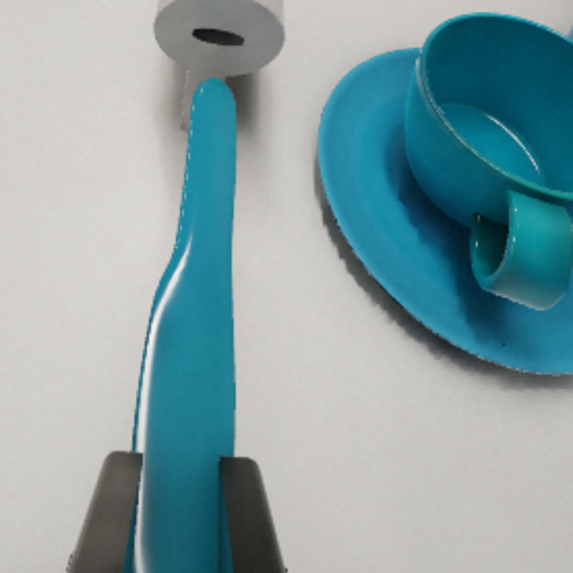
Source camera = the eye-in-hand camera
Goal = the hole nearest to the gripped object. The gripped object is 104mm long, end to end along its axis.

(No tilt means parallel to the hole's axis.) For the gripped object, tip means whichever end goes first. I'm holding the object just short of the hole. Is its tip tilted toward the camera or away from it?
Away from the camera.
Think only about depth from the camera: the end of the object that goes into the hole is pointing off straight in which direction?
Away from the camera
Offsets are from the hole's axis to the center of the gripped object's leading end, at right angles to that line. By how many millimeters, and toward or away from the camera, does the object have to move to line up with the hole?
5.4 mm toward the camera.
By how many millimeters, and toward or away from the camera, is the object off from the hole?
5.4 mm away from the camera.
